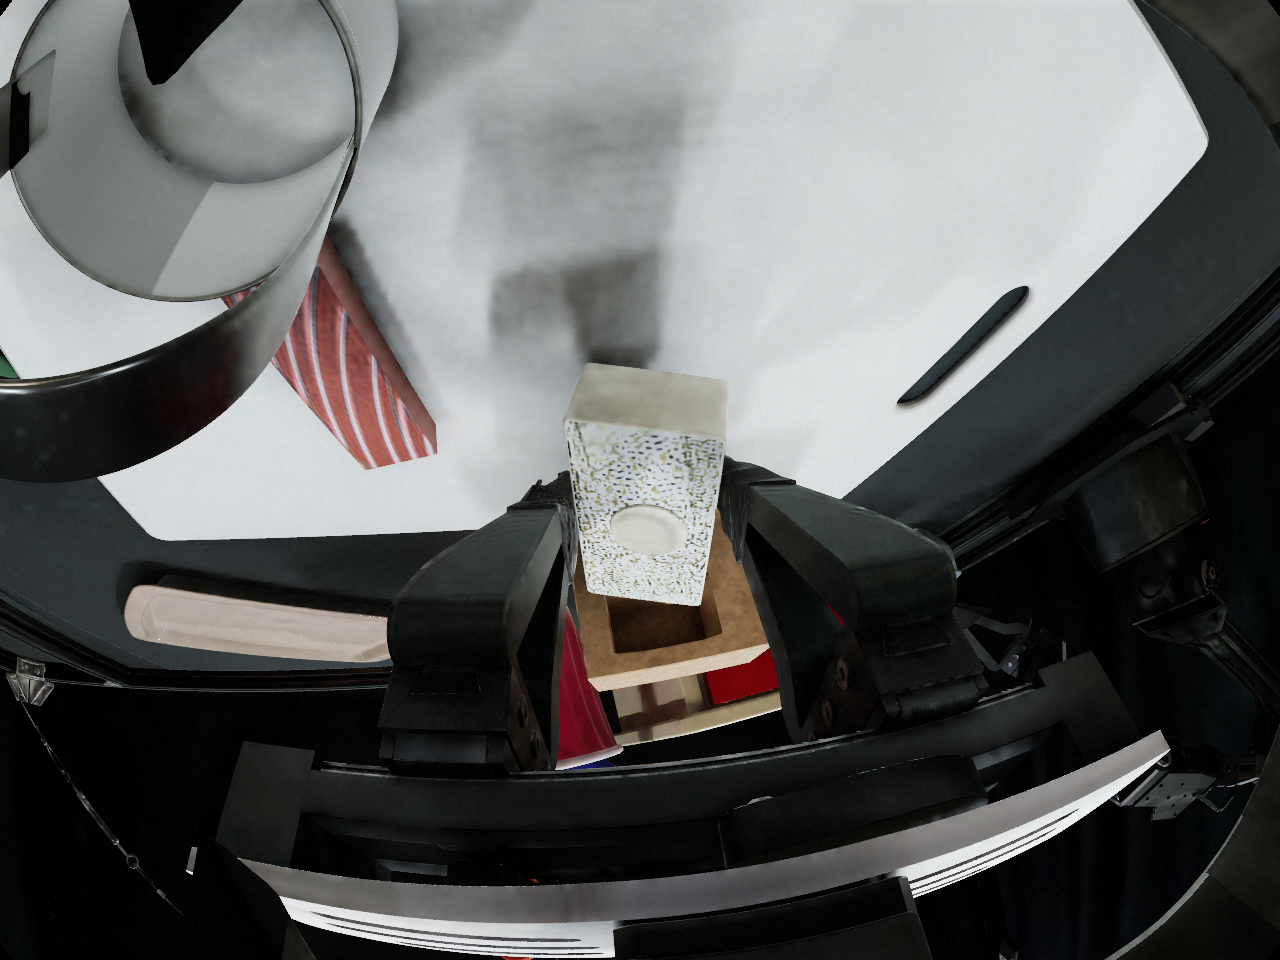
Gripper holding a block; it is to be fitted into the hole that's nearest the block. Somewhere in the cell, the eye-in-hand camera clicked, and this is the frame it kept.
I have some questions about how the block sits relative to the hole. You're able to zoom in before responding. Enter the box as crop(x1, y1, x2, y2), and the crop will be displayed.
crop(490, 290, 890, 690)
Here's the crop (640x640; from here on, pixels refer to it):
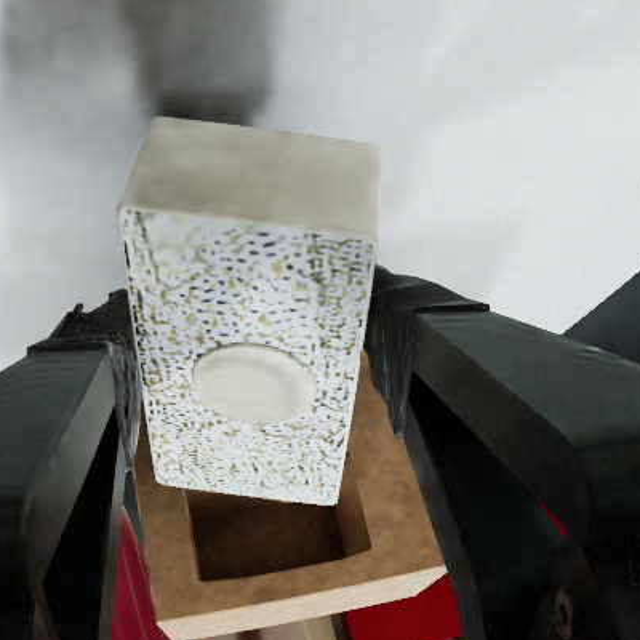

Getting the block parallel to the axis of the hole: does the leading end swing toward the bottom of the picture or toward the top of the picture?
Up

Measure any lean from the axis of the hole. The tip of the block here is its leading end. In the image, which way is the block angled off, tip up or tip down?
Tip down

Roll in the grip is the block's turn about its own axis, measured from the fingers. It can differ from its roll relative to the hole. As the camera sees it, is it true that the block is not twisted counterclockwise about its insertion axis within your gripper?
Yes

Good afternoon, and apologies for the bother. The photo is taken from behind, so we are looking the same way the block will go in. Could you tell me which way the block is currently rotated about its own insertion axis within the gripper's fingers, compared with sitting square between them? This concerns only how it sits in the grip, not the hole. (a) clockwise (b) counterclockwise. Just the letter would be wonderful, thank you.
a

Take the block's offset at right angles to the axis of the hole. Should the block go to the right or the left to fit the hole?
It should go to the right.

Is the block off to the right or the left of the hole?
It's off to the left.

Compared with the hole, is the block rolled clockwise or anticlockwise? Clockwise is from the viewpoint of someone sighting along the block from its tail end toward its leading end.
Clockwise

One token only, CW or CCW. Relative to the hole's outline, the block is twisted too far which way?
CW

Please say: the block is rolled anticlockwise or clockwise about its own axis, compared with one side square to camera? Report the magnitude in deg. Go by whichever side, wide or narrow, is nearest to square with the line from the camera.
8° clockwise

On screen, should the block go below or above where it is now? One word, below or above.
below

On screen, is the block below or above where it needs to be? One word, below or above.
above

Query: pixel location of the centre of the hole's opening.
x=276, y=517

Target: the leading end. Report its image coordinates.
x=253, y=451

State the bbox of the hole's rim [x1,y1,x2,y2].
[180, 450, 373, 586]

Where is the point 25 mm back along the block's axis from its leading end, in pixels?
x=253, y=376

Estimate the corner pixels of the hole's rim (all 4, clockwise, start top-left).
x=180, y=480, x=349, y=450, x=373, y=552, x=199, y=586

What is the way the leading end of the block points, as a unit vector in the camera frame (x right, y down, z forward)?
[0.01, 0.68, 0.73]

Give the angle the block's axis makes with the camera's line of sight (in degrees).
33
